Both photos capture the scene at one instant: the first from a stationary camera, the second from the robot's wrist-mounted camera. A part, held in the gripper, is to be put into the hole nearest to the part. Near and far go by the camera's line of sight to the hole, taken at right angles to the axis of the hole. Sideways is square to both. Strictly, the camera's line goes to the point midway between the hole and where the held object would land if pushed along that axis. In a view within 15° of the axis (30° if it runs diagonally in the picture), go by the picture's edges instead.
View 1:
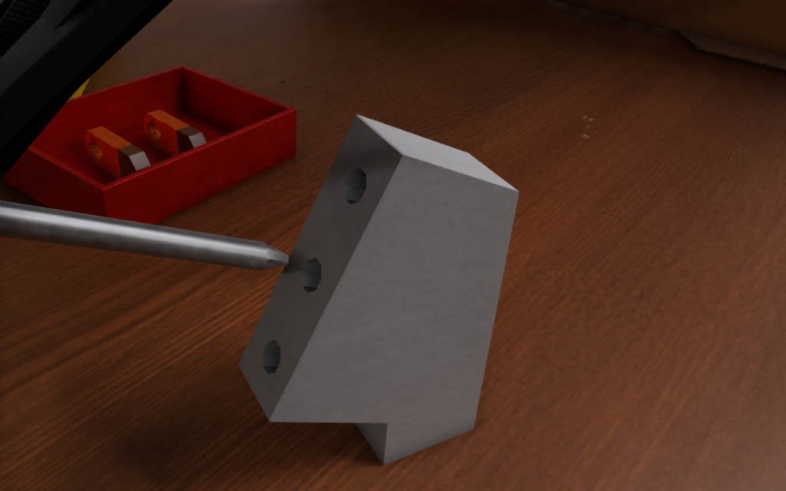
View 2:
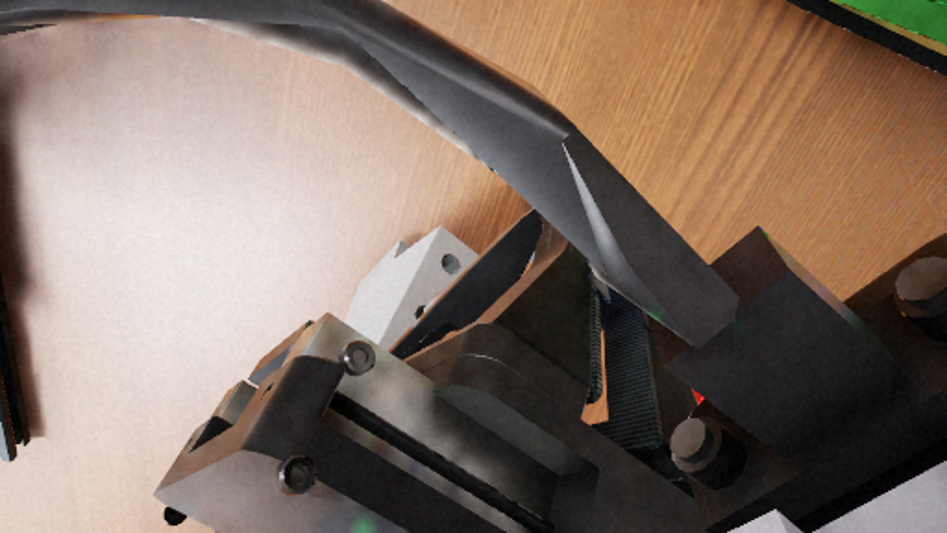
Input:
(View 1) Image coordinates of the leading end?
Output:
(286, 260)
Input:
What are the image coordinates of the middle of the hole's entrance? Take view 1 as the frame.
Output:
(311, 275)
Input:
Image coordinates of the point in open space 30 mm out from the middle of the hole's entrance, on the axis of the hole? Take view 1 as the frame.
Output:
(207, 258)
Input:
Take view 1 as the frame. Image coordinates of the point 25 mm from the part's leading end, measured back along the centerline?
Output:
(192, 246)
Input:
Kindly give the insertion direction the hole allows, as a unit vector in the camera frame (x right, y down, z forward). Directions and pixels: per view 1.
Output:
[0.75, 0.16, 0.64]
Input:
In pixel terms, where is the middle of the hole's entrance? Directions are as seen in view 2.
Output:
(425, 316)
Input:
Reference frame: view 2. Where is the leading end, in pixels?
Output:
(426, 311)
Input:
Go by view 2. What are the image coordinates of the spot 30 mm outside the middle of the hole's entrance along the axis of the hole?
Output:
(468, 292)
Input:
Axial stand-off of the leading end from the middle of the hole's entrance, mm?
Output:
12.7 mm
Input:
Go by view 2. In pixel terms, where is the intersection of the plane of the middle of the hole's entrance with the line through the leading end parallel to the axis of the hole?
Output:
(409, 321)
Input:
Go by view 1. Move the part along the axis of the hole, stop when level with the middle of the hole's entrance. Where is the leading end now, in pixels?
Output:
(328, 267)
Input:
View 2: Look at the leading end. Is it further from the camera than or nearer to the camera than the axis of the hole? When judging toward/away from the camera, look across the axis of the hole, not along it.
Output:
nearer
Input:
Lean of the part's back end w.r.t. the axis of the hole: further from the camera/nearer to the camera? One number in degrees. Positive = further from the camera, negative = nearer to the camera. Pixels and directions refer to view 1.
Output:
0
